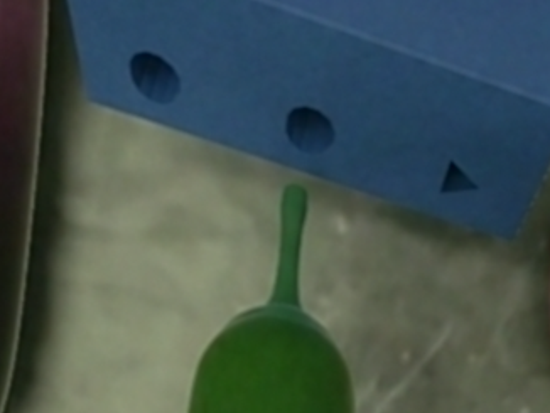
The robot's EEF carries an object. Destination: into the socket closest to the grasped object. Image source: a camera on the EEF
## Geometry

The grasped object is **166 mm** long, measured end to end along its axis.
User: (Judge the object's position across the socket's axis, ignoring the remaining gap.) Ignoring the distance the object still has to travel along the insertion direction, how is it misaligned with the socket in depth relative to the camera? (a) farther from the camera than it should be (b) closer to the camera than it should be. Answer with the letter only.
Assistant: a
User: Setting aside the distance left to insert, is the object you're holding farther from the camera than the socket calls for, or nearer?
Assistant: Farther
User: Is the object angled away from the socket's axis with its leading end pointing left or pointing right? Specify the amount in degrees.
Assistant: left, 8.8 deg
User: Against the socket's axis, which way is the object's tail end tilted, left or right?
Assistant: right
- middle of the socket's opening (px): (309, 131)
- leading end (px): (295, 192)
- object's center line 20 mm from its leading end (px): (286, 302)
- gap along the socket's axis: 8.6 mm
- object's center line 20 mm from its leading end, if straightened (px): (268, 296)
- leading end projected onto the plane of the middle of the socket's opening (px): (306, 149)
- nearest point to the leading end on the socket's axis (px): (298, 176)
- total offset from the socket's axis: 3.7 mm
